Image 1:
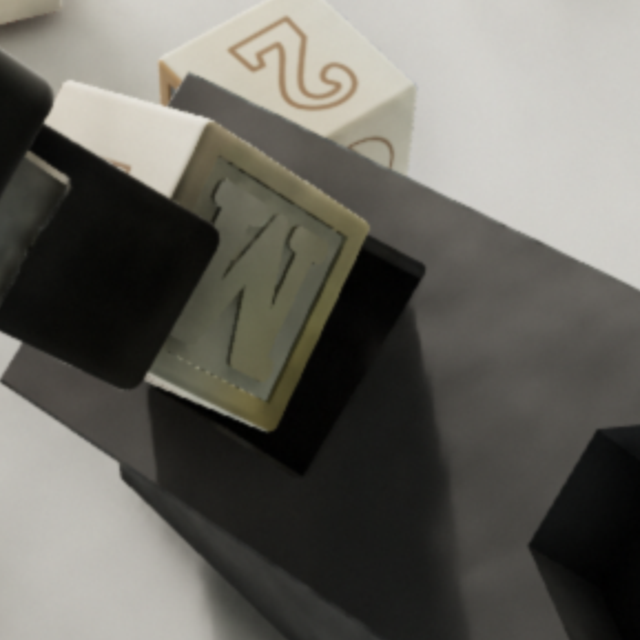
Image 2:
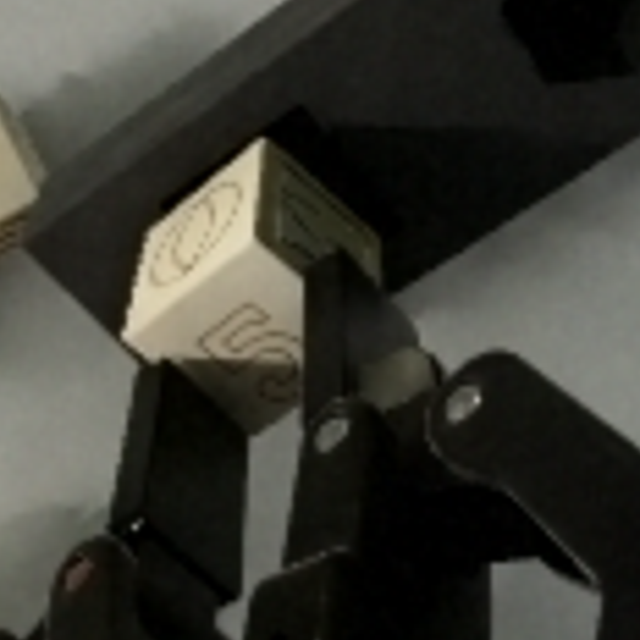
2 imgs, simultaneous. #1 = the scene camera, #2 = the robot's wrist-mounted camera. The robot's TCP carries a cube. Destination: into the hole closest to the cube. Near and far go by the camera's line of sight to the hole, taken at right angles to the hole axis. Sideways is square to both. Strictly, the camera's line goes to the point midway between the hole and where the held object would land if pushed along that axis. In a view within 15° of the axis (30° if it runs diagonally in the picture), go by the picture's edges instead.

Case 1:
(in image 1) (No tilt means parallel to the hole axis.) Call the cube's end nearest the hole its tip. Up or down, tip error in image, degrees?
Up 2°
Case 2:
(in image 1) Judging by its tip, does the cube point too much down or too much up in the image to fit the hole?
up
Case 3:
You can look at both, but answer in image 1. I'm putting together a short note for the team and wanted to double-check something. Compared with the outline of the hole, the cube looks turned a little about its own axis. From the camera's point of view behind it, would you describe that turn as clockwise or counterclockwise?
Counterclockwise
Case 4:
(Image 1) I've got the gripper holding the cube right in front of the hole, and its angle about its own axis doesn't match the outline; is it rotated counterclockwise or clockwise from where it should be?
It's rotated 6° counterclockwise from where it should be.
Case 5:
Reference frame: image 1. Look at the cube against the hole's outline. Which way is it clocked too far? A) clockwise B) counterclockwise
B
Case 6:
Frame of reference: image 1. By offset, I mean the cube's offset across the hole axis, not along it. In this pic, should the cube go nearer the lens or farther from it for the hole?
Nearer
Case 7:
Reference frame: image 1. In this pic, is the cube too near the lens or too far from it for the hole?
Too far
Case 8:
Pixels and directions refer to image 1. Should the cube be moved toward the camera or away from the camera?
toward the camera
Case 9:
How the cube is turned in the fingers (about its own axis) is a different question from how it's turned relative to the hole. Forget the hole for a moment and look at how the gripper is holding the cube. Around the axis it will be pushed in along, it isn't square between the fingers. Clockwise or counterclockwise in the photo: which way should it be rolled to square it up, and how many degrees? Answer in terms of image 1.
clockwise, 7 degrees
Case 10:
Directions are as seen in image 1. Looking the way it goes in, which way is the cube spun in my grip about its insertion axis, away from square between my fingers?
Counterclockwise
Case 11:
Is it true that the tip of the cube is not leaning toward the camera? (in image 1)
No
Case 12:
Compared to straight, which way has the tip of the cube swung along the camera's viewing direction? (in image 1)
Toward the camera
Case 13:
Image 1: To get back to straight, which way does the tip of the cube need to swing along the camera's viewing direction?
Away from the camera
